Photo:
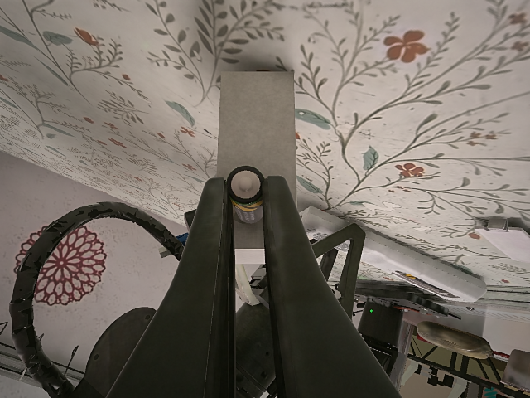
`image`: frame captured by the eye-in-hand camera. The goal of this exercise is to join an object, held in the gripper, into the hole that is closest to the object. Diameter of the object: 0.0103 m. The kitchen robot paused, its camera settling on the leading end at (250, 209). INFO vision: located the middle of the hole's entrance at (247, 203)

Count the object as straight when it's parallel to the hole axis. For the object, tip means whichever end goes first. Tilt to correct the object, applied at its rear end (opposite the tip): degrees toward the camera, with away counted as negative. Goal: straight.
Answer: -7°
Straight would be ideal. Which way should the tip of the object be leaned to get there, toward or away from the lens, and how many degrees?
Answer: Toward the lens, 7°
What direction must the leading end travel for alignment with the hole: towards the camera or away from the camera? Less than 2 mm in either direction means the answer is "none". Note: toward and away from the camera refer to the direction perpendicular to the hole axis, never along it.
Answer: Away
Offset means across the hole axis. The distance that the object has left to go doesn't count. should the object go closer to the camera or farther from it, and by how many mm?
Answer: farther from the camera, 2.8 mm
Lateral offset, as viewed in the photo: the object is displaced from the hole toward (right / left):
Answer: Right
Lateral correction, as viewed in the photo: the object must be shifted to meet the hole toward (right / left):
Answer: Left
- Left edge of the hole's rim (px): (226, 207)
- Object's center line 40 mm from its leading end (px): (246, 187)
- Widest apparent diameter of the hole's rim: 41 px
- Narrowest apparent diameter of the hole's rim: 39 px
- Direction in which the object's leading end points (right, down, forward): [-0.01, 0.18, 0.98]
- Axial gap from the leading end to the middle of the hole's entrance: 1.2 mm
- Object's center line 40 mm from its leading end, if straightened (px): (244, 169)
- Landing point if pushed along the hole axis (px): (250, 210)
